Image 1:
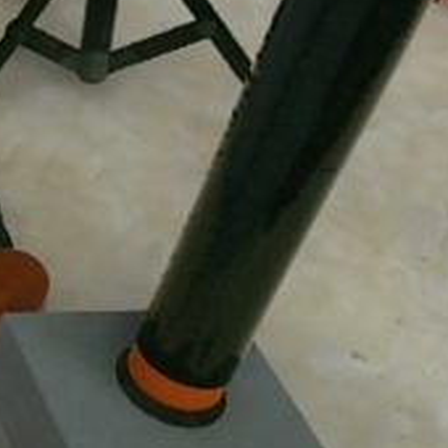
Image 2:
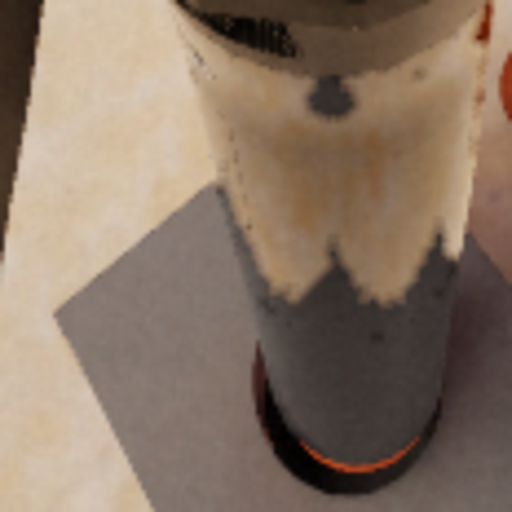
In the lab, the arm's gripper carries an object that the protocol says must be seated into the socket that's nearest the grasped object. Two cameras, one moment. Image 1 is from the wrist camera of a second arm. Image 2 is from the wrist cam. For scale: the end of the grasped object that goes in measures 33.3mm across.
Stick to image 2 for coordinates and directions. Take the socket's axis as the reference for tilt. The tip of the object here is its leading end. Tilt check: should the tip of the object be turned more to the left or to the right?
right
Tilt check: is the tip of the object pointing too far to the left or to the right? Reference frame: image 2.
left
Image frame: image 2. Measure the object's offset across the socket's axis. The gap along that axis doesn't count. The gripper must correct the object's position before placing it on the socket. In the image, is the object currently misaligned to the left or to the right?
To the right
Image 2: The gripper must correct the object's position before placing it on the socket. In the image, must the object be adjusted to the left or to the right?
To the left
